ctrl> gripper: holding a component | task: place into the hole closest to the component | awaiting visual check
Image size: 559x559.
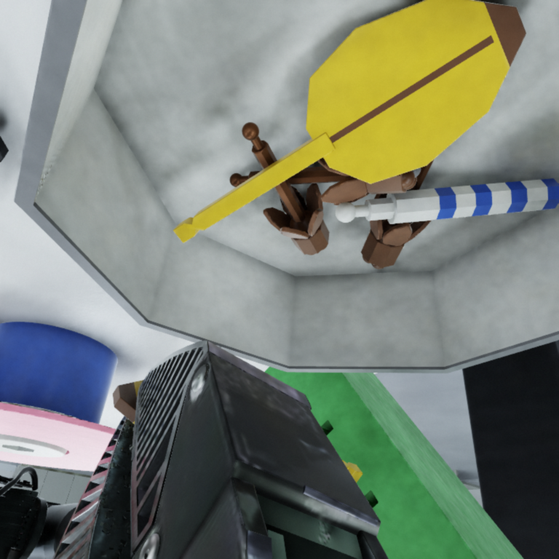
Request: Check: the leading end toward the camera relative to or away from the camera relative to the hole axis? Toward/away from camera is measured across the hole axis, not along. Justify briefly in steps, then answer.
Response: Leading end at (356, 474), hole at (369, 500)
Gap along the axis ≈ 15.4 mm
Pushed straight in, it lands at (376, 480)
Its miss has a component of 3.6 px toward the camera
Scale that way ≈ 2.23 px/mm
Offset = 3.6 / 2.23 = 1.6 mm
So: Toward

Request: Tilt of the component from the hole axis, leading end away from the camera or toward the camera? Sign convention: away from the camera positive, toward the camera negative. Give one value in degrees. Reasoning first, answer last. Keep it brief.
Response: If it were straight, the component would be seen about 33° from end-on
It's seen about 40° from end-on
Its rear end leans 40 - 33 = 7° away from the camera, so its leading end points toward the camera
So: -7

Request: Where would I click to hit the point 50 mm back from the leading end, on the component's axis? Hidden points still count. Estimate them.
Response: (258, 442)

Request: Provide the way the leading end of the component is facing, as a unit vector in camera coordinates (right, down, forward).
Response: [0.73, 0.44, 0.52]

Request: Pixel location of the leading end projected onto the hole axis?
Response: (348, 495)

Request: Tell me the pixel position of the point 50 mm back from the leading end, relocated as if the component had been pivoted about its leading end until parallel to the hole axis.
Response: (270, 446)
